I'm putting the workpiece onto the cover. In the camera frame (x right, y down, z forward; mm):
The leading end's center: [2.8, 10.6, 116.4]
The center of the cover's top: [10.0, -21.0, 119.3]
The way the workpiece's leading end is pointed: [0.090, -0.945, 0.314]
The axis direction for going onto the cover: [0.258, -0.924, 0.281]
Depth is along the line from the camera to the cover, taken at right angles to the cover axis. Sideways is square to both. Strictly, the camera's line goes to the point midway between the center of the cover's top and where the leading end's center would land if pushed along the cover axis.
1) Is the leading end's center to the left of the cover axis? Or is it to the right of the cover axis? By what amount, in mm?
Right, 1.3 mm

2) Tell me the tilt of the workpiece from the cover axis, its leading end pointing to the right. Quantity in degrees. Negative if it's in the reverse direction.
-10

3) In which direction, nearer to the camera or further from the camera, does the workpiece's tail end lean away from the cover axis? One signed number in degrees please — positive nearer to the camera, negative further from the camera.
2

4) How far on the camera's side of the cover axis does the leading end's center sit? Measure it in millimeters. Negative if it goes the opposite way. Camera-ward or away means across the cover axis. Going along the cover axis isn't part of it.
-6.4
